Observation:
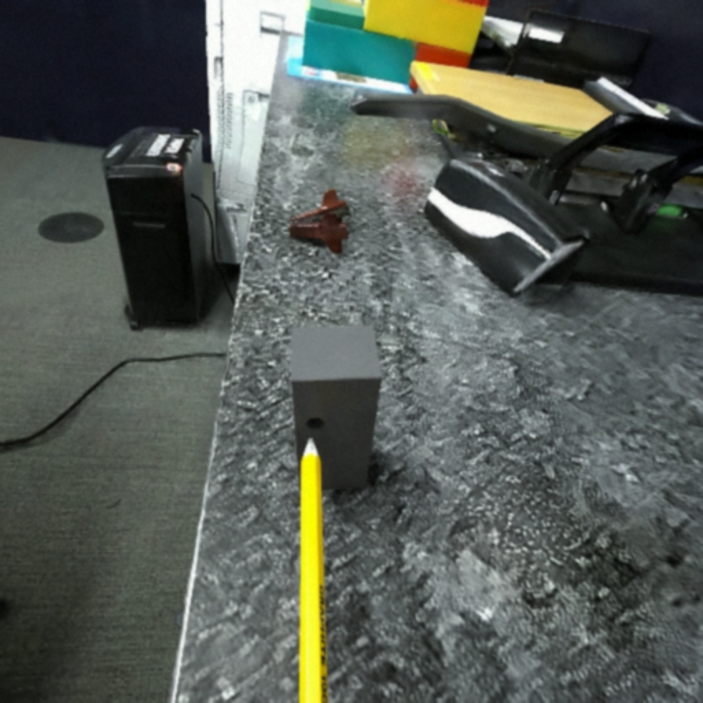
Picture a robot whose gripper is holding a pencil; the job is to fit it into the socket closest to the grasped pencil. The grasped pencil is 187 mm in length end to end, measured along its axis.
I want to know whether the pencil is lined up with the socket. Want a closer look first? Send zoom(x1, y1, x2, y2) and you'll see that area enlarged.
zoom(240, 380, 380, 520)
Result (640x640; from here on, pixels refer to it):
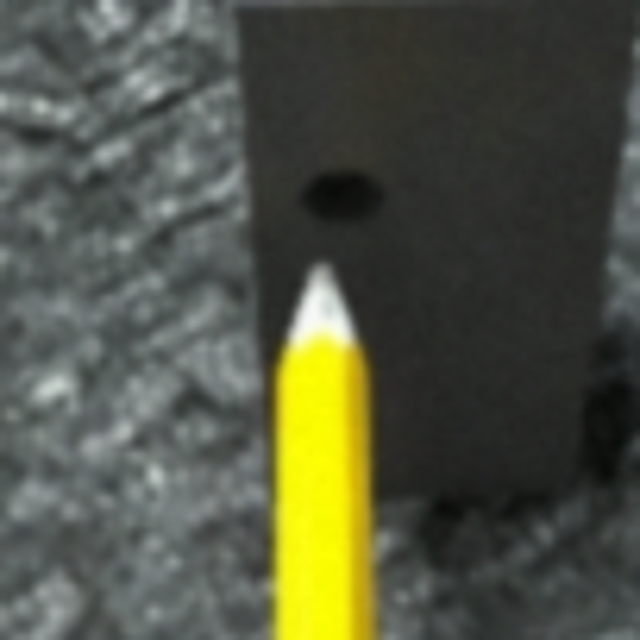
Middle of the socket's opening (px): (343, 197)
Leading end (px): (322, 268)
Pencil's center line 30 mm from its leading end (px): (325, 557)
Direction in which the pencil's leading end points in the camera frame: [-0.08, -0.64, 0.76]
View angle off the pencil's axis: 51°
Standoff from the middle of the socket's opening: 4.8 mm
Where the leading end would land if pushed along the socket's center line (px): (321, 224)
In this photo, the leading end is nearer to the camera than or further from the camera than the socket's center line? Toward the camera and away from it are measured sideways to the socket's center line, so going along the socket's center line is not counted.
Further
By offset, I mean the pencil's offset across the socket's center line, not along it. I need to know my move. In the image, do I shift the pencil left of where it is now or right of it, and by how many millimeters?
Right of it, 2.2 mm
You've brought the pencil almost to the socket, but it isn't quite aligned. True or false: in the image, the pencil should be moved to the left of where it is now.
False
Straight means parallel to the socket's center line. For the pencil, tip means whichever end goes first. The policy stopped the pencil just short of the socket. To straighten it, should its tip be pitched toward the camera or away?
Its tip should be pitched toward the camera.
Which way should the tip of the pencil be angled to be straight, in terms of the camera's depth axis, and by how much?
Toward the camera, 5°
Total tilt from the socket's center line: 5°
